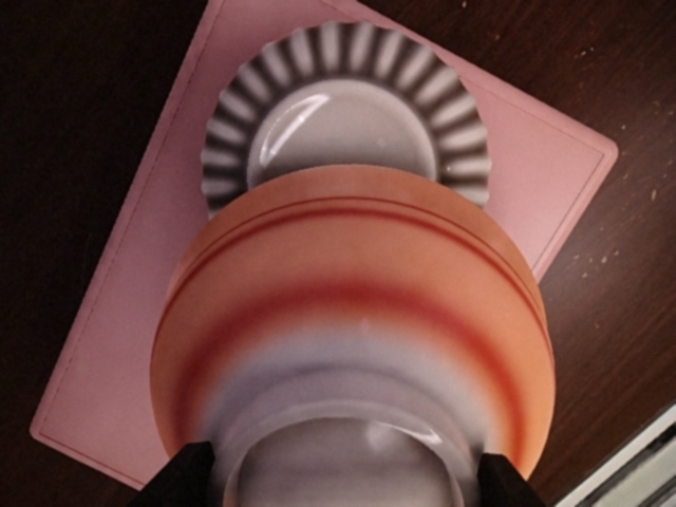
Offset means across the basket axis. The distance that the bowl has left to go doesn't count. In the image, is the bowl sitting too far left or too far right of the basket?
Right
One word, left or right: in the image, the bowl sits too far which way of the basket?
right
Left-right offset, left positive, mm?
-24.5 mm
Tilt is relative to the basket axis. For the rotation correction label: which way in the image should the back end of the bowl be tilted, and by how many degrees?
Left, 2°
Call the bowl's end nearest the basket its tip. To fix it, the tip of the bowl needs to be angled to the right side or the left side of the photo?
It needs to be angled to the right side.
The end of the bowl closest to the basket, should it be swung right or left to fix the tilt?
It should be swung right.
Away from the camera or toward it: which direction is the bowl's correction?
Away from the camera.
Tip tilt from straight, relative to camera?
8° toward the camera.
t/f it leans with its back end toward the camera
false
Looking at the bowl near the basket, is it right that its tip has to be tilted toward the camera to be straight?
No
